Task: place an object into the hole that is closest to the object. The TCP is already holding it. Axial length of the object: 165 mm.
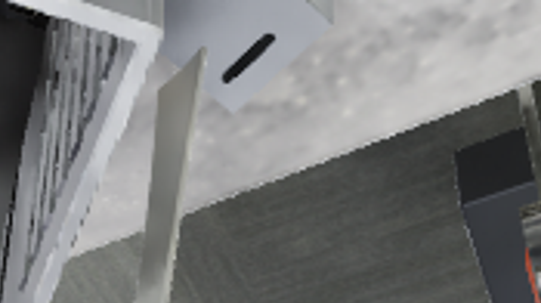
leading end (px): [182, 70]
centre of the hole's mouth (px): [247, 58]
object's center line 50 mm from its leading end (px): [170, 226]

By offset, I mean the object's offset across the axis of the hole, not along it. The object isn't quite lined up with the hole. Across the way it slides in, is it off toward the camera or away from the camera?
toward

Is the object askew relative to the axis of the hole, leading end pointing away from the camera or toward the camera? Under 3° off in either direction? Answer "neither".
neither
